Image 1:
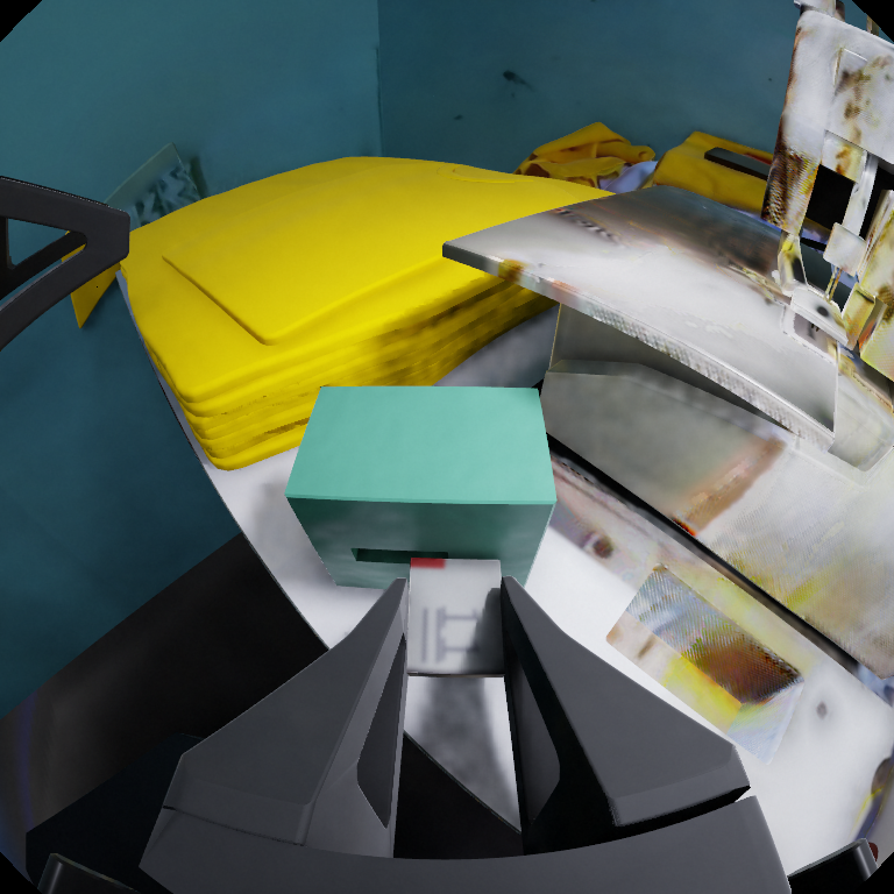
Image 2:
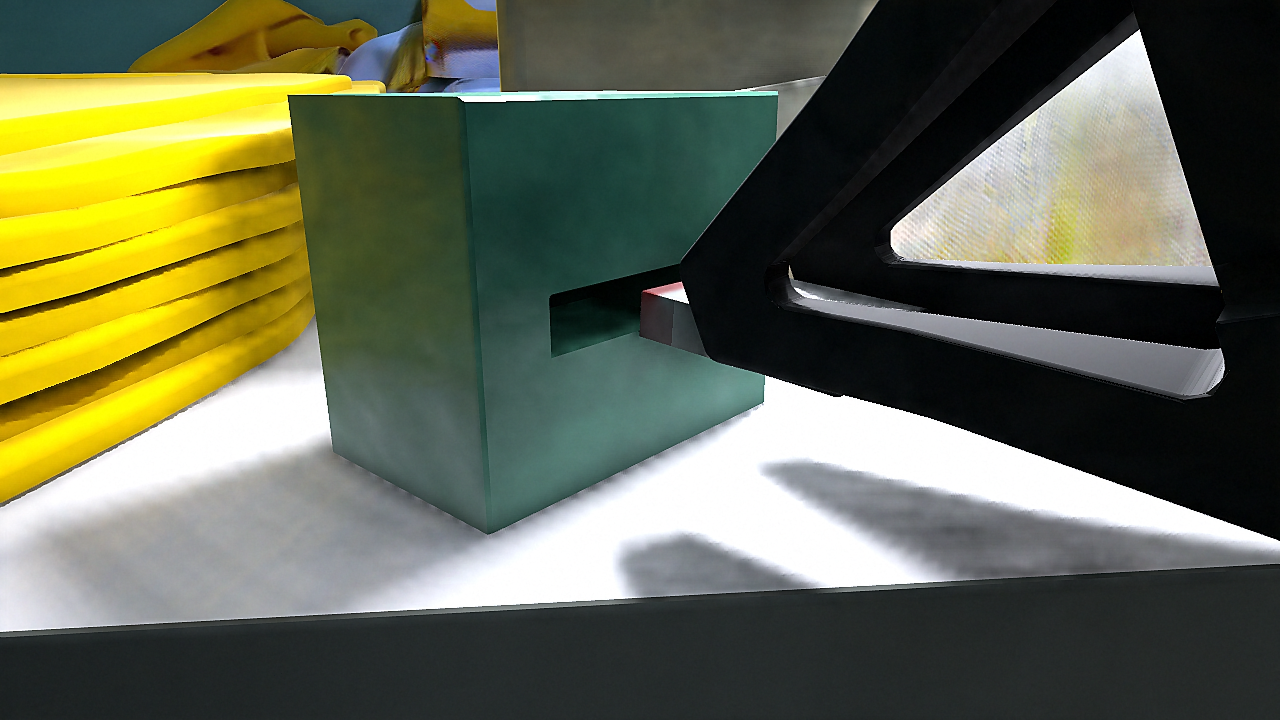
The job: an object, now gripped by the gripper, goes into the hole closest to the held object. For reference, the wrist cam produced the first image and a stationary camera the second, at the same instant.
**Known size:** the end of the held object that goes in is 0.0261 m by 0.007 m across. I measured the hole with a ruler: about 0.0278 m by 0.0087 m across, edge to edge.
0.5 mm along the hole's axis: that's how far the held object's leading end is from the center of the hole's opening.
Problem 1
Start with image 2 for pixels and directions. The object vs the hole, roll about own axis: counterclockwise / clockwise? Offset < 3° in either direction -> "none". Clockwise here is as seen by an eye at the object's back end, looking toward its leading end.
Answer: none
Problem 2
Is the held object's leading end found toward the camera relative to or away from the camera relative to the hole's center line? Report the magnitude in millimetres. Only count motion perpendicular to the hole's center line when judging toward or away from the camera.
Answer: Away, 16 mm
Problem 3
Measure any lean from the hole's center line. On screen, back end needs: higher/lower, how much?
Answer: Higher, 3°
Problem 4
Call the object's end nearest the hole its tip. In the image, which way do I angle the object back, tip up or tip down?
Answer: Tip down
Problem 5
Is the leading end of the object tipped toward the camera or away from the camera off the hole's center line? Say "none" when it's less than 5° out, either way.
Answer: none
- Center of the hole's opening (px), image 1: [400, 557]
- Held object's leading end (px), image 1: [455, 563]
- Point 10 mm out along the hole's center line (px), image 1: [396, 589]
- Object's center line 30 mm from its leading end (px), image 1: [452, 665]
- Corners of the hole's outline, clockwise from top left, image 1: [350, 547], [448, 551], [448, 565], [356, 561]
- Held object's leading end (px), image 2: [692, 299]
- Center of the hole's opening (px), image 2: [621, 307]
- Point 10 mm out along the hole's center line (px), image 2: [675, 319]
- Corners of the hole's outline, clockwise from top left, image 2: [548, 295], [682, 262], [682, 316], [551, 358]
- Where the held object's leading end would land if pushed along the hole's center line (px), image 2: [690, 298]
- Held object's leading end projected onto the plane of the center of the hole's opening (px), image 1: [455, 561]
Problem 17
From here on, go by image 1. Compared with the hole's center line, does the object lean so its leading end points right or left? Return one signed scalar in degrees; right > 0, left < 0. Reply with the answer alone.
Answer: 0
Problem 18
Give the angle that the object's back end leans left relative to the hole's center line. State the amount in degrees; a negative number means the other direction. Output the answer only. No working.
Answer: 0
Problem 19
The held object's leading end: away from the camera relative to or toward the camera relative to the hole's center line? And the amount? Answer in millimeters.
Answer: 0 mm
